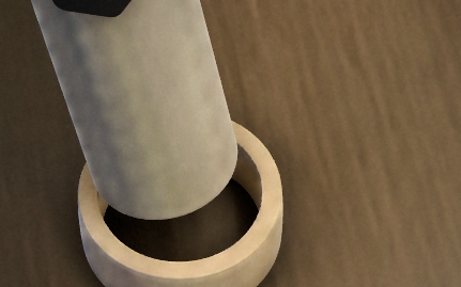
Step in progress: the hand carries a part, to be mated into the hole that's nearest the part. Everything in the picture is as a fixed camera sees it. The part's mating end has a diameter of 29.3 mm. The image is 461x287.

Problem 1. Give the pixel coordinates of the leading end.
[165, 161]

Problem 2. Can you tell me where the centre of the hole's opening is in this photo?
[179, 191]

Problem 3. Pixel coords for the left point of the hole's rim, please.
[97, 196]

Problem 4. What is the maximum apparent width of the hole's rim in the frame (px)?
164 px

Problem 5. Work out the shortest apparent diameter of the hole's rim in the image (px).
135 px

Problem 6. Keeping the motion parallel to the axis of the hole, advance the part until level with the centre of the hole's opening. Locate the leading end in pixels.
[165, 176]

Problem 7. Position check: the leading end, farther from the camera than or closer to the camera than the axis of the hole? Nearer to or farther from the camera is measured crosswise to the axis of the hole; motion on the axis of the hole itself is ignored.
Farther

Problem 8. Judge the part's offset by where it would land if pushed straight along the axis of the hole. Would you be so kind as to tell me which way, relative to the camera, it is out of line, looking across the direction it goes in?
Away from the camera

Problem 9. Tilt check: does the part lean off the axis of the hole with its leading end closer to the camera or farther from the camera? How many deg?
Closer, 4°

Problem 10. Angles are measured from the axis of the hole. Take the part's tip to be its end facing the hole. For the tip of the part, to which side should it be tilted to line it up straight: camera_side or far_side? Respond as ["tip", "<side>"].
["tip", "far_side"]

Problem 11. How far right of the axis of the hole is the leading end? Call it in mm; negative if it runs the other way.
-2.6

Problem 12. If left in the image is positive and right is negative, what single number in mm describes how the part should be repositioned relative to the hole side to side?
-2.6 mm

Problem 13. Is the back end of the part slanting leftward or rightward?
It slants leftward.

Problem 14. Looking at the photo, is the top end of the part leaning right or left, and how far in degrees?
Left, 8°

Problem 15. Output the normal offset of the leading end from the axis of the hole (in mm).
4.6 mm
